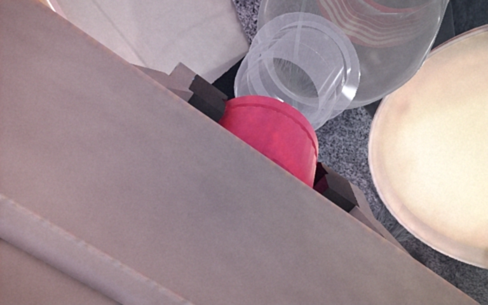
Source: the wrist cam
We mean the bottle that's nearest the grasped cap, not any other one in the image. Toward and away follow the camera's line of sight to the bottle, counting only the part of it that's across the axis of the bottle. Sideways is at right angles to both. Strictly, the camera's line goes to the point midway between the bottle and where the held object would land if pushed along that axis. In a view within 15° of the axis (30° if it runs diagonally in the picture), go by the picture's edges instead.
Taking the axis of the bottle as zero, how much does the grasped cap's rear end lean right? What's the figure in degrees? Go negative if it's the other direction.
13
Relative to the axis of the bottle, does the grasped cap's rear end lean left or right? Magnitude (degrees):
Right, 13 deg
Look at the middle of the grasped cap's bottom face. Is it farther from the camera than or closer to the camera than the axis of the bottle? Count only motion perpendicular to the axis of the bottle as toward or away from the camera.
Farther
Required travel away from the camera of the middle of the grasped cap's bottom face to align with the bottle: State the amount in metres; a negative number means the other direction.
-0.0126
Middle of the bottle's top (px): (278, 97)
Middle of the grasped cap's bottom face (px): (259, 146)
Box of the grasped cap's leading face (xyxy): [203, 95, 318, 189]
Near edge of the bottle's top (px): (306, 62)
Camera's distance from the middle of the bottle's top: 11.4 cm
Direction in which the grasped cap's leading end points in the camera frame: [0.20, -0.60, 0.77]
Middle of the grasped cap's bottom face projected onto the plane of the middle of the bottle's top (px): (266, 137)
